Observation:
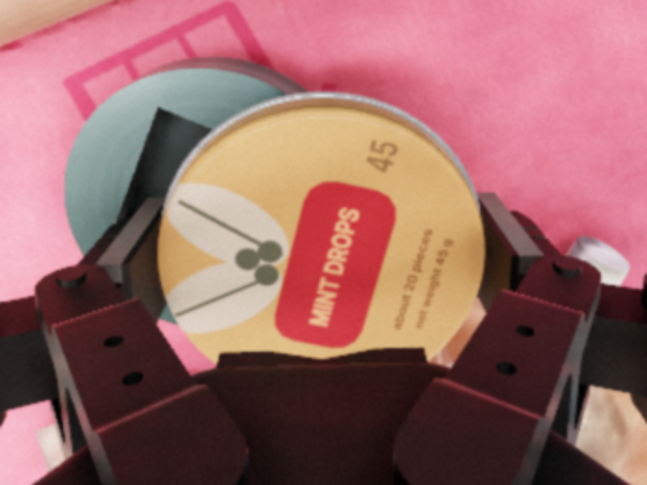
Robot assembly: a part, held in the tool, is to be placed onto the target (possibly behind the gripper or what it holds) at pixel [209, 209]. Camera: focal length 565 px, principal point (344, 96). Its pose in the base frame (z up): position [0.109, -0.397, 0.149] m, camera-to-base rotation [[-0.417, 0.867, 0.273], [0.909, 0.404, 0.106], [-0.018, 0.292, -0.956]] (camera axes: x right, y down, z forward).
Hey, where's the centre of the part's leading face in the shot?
(323, 245)
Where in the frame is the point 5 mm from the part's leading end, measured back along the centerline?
(323, 256)
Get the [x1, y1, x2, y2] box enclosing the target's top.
[63, 67, 355, 331]
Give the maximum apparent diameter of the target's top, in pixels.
293 px
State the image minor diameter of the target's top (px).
256 px
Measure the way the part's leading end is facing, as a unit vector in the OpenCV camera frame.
[-0.04, -0.27, 0.96]
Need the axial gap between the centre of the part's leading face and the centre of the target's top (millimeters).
7 mm
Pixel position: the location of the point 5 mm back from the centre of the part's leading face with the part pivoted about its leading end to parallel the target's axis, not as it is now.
(321, 256)
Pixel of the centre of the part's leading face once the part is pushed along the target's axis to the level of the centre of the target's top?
(324, 230)
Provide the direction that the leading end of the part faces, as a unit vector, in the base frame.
[0.04, -0.04, -1.00]
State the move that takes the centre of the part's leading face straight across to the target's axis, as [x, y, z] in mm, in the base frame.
[7.0, -28.7, 0.0]
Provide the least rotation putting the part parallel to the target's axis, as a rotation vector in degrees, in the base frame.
[2, 2, 0]
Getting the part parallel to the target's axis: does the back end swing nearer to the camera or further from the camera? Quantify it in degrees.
further, 2°
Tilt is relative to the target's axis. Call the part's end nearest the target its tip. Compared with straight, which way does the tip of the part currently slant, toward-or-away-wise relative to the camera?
Away from the camera
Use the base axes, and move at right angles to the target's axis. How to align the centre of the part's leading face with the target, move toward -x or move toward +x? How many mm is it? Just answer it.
+x, 7 mm
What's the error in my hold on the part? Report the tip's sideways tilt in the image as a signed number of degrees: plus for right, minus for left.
-3°
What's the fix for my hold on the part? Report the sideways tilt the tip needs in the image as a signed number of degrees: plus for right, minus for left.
3°
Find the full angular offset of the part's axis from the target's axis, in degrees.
3°
